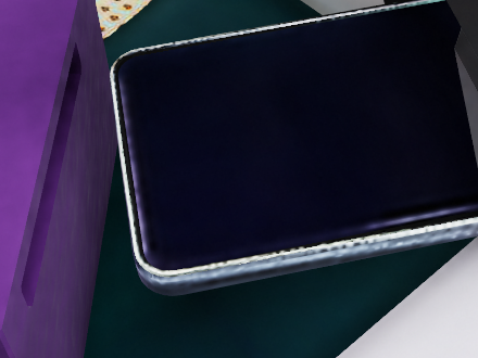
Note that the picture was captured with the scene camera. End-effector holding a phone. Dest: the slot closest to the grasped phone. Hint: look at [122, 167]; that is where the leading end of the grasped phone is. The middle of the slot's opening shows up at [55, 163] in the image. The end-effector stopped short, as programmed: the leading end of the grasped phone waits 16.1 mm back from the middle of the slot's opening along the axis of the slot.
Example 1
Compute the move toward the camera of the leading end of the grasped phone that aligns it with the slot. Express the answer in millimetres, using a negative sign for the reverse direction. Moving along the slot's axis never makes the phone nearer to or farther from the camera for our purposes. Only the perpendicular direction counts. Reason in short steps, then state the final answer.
Leading end at [122, 167], slot at [55, 163]
Gap along the axis ≈ 16.1 mm
Pushed straight in, it lands at [61, 166]
Its miss has a component of 5.7 px away from the camera
Scale that way ≈ 0.96 px/mm
Offset = 5.7 / 0.96 = 5.9 mm
Answer: 5.9

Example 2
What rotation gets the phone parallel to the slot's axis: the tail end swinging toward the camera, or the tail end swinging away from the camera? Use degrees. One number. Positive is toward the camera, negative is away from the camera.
7

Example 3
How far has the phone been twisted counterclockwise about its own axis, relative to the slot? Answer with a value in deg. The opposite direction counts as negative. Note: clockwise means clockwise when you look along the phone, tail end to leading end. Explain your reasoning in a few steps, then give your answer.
Across its leading end, its midline runs from [109, 74] to [137, 279]
Matched to the slot, that would run from [109, 74] to [137, 280]
So it's rolled about 0°
Answer: 0

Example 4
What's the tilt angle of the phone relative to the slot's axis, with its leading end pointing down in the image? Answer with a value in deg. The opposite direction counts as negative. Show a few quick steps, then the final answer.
Leading end at [122, 167]
50 mm back along its center line: [308, 131]
If it were straight, that would be at [314, 168]
The difference has a component of 36.7 px up in the image
At about 3.83 px/mm, that's 36.7 / 3.83 = 9.6 mm
Its tail end leans asin(9.6 / 50) = 11° that way, so its leading end points down in the image
Answer: 11
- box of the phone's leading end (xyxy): [107, 66, 139, 284]
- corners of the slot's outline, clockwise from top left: [75, 40], [82, 68], [30, 313], [20, 288]
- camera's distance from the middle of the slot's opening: 22.9 cm
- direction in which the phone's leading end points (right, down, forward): [-0.98, 0.18, -0.06]
